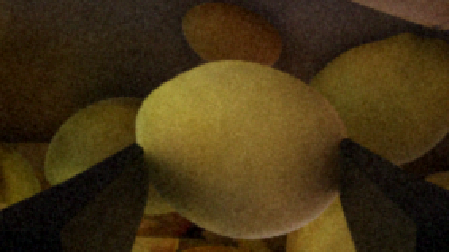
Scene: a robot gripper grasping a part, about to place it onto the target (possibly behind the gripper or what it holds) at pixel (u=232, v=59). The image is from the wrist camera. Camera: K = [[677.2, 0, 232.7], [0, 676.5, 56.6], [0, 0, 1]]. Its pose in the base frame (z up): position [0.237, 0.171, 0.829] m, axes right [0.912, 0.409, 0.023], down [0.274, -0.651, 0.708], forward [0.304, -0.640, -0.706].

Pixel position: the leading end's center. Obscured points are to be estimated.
[243, 142]
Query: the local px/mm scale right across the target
2.7
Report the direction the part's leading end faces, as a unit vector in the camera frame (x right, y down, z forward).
[-0.01, -0.57, 0.82]
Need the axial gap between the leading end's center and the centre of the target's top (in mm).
43
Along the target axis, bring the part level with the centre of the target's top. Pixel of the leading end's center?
[239, 48]
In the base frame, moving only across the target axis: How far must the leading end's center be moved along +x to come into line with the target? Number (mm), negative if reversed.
0
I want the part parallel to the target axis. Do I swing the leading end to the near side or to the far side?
near side
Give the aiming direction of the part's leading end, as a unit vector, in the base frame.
[0.08, -0.17, -0.98]
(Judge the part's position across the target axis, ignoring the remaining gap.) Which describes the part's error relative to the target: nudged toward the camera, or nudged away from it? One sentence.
It's nudged toward the camera.
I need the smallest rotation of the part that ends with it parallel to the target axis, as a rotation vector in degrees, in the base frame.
[10, 5, 0]
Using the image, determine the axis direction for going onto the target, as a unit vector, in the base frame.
[0.00, 0.00, -1.00]
